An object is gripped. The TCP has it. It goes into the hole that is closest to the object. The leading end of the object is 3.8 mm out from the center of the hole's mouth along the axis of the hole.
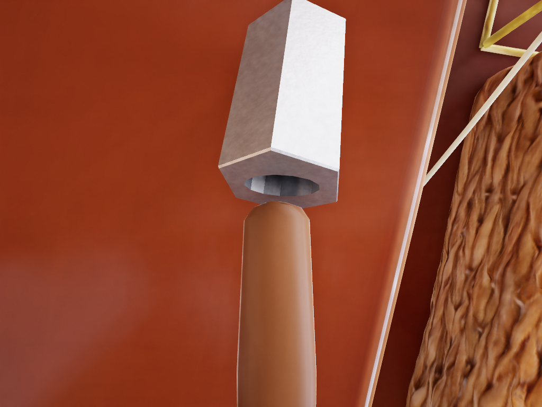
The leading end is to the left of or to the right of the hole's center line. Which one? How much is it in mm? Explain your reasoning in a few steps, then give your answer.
Leading end at (276,205), hole at (280,186)
Gap along the axis ≈ 3.8 mm
Pushed straight in, it lands at (277,191)
Its miss has a component of 2.2 px to the left
Scale that way ≈ 3.94 px/mm
Offset = 2.2 / 3.94 = 0.6 mm
Answer: 0.6 mm left
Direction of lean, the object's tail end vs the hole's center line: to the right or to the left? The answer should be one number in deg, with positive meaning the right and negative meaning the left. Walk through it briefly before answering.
Leading end at (276,205)
30 mm back along its center line: (275,330)
If it were straight, that would be at (260,331)
The difference has a component of 15.6 px to the right
At about 4.42 px/mm, that's 15.6 / 4.42 = 3.5 mm
Its tail end leans asin(3.5 / 30) = 7° that way, so its leading end points to the left
Answer: 7
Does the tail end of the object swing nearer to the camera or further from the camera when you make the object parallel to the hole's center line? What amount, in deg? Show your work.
If it were straight, the object would be seen about 67° from end-on
It's seen about 79° from end-on
Its tail end leans 79 - 67 = 12° further from the camera, so its leading end points nearer to the camera
Answer: 12° nearer
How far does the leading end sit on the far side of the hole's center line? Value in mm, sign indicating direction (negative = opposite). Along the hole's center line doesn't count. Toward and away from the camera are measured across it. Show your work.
Leading end at (276,205), hole at (280,186)
Gap along the axis ≈ 3.8 mm
Pushed straight in, it lands at (277,191)
Its miss has a component of 6.1 px further from the camera
Scale that way ≈ 1.75 px/mm
Offset = 6.1 / 1.75 = 3.5 mm
Answer: 3.5
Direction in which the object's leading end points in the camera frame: [0.01, -0.98, 0.20]
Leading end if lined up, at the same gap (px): (279,200)
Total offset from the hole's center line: 3.5 mm
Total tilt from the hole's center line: 14°
